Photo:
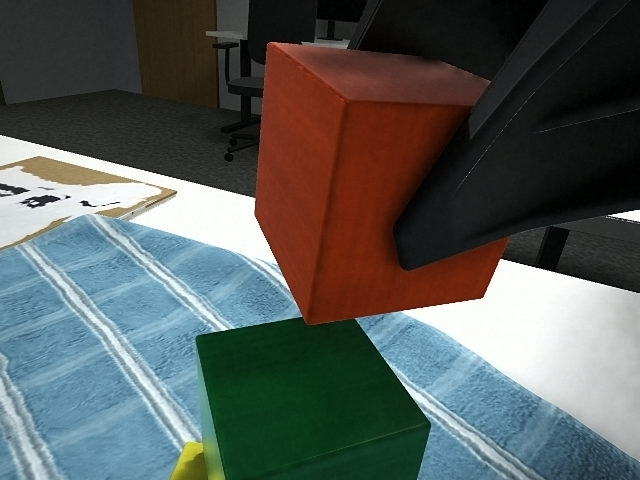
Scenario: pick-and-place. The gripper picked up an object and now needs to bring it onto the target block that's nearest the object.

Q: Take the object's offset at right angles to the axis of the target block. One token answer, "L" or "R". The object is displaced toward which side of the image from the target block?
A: R
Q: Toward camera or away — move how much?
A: 22 mm toward the camera.
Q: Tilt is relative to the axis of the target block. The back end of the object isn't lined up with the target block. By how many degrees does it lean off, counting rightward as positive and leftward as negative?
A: +5°
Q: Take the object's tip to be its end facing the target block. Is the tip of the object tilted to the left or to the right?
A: The tip is tilted to the left.
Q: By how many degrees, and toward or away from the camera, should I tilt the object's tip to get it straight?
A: 4 degrees, toward the camera.
